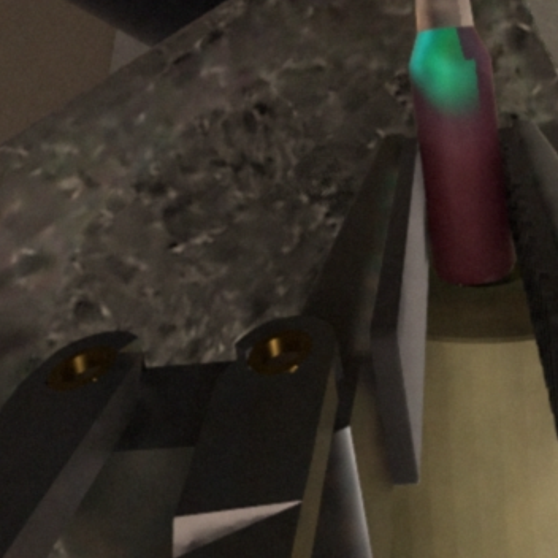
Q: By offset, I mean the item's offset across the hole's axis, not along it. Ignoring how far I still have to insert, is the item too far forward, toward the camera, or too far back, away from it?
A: It's too far forward.
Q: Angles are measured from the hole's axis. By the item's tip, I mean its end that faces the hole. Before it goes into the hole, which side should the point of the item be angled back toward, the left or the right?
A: It should be angled back toward the left.
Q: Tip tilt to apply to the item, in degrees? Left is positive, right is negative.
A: +3.1°
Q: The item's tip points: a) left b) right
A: b
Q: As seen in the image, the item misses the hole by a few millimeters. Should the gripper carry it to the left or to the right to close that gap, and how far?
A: To the right, 2 mm
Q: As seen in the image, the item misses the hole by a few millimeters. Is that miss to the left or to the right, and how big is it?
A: To the left, 2 mm
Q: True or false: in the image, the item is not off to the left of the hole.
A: False
